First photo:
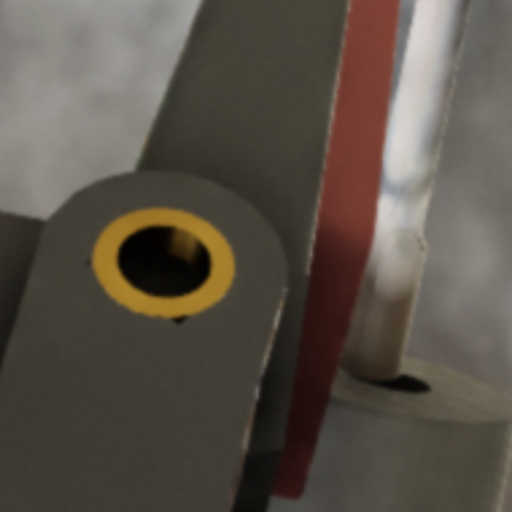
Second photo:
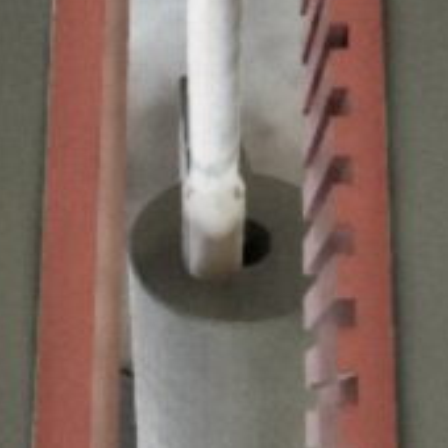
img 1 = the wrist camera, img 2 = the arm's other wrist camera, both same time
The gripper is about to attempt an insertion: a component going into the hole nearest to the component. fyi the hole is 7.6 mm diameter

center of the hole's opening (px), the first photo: (388, 379)
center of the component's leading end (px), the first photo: (366, 366)
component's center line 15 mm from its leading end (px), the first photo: (402, 194)
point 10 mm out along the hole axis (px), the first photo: (411, 264)
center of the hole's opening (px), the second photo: (237, 241)
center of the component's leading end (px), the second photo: (213, 259)
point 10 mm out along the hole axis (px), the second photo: (239, 170)
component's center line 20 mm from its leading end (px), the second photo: (214, 122)
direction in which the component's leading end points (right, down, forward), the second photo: [0.00, 0.72, 0.70]
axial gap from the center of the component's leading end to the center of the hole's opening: 1.6 mm
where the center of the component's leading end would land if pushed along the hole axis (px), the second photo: (213, 270)
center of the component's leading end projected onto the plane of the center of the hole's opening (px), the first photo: (362, 385)

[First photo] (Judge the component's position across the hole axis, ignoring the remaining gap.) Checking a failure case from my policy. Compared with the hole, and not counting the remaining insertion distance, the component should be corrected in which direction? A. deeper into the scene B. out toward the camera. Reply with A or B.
A

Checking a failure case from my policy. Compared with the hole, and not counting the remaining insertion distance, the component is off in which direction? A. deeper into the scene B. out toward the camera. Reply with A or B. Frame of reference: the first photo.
B

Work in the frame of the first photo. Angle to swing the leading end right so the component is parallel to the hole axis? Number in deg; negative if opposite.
1

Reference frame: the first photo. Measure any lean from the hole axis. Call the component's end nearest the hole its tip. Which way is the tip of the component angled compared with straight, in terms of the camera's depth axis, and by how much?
Away from the camera, 7°

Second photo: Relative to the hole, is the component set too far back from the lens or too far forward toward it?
Too far forward toward the lens, 4.3 mm.

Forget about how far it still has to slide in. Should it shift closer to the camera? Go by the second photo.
No

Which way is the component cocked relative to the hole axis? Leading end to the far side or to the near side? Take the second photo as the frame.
far side

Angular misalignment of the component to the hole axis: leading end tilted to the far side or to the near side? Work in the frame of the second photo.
far side
